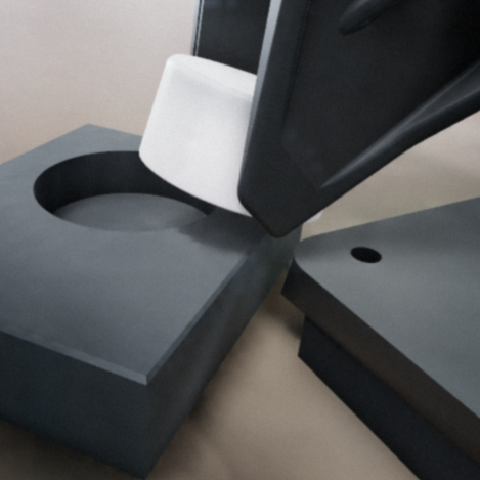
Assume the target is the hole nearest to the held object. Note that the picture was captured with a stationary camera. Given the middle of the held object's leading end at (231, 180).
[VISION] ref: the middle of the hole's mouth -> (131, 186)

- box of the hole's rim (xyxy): [33, 151, 223, 231]
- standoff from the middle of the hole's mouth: 7.8 mm
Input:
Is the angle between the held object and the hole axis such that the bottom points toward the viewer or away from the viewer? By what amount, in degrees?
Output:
toward, 7 degrees
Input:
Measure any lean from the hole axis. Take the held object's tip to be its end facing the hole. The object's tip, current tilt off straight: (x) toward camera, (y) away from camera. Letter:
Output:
x
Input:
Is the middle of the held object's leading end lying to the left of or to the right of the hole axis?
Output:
right
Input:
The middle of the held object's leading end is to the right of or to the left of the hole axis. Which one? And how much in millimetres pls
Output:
right, 21.3 mm
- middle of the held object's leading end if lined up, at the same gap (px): (131, 153)
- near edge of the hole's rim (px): (121, 231)
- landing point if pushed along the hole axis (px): (228, 214)
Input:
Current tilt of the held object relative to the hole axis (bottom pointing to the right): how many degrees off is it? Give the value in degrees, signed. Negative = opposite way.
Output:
-15
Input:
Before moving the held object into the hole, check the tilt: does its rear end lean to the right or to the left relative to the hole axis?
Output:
right
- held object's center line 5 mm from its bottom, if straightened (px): (233, 158)
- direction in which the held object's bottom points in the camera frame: [-0.33, 0.88, 0.35]
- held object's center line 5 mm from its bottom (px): (239, 158)
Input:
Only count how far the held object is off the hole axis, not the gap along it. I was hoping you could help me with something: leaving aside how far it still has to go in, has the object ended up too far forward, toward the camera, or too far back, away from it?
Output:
forward
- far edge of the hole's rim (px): (138, 151)
